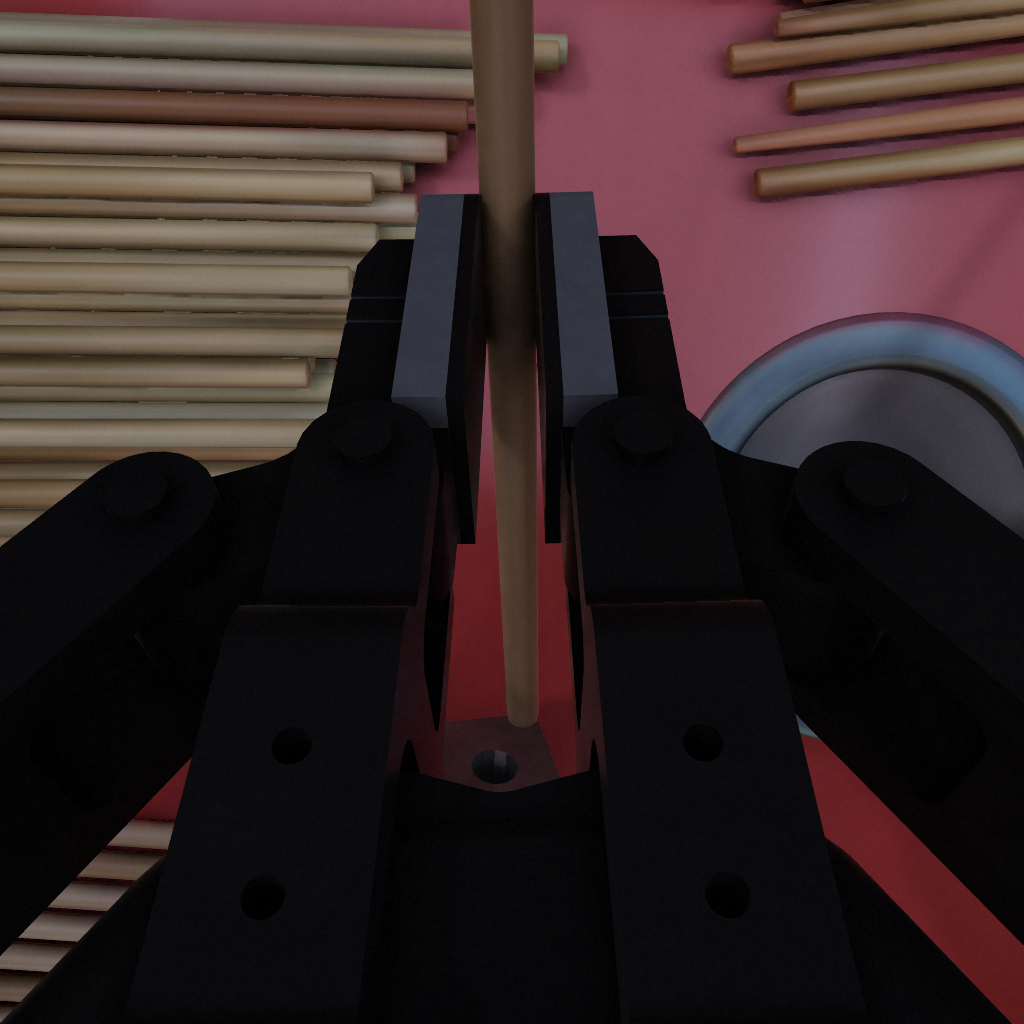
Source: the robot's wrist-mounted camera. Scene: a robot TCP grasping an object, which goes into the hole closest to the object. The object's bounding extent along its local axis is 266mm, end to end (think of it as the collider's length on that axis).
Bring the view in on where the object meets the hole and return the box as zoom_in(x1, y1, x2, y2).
zoom_in(370, 530, 630, 790)
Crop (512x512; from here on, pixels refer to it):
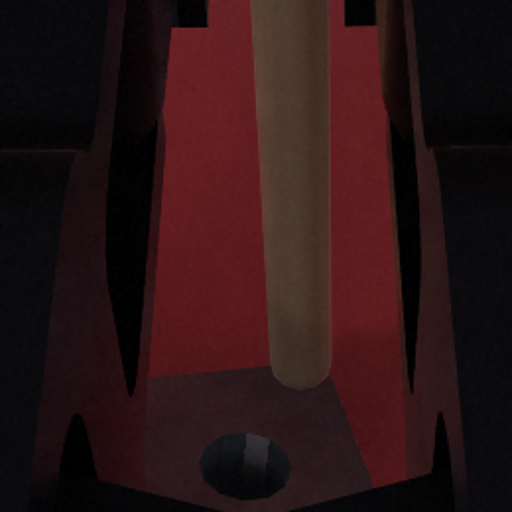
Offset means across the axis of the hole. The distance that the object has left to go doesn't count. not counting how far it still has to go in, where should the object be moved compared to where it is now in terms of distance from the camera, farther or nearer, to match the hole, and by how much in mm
nearer, 8 mm
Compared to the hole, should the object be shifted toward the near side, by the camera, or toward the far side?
Toward the near side, 8 mm.
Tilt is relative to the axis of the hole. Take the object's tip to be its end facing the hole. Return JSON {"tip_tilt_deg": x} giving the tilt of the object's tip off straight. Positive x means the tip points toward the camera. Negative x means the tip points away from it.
{"tip_tilt_deg": -20}
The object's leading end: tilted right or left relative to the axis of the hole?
right
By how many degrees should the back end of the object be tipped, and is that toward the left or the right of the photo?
5°, toward the right.
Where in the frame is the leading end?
(300, 364)
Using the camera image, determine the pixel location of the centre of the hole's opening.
(245, 466)
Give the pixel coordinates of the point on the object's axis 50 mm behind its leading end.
(292, 92)
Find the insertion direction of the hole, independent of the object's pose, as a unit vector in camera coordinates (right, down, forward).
[-0.09, 0.87, 0.49]
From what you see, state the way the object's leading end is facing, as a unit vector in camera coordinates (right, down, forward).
[0.02, 0.65, 0.76]
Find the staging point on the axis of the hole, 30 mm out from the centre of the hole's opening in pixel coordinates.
(269, 249)
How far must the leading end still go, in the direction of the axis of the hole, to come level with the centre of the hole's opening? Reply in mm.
9 mm
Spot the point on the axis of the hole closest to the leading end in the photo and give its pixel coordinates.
(252, 406)
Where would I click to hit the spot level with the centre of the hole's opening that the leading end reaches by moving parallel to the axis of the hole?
(293, 422)
